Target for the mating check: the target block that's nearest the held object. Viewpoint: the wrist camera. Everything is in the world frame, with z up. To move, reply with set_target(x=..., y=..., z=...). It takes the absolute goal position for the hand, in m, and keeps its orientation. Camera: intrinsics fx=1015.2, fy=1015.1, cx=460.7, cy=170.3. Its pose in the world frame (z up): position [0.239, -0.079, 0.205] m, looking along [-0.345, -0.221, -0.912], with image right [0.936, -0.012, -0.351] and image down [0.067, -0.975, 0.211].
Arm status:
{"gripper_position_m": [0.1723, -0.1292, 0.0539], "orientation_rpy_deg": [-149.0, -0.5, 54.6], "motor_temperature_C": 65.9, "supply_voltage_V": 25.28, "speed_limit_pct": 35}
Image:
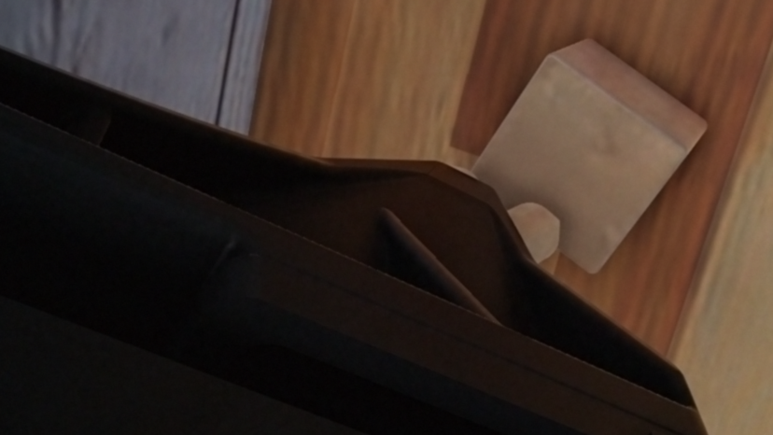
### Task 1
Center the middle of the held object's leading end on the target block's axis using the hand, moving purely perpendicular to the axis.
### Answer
set_target(x=0.1850, y=-0.1156, z=0.0539)

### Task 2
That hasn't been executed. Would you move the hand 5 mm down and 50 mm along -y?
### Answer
set_target(x=0.1723, y=-0.1792, z=0.0489)
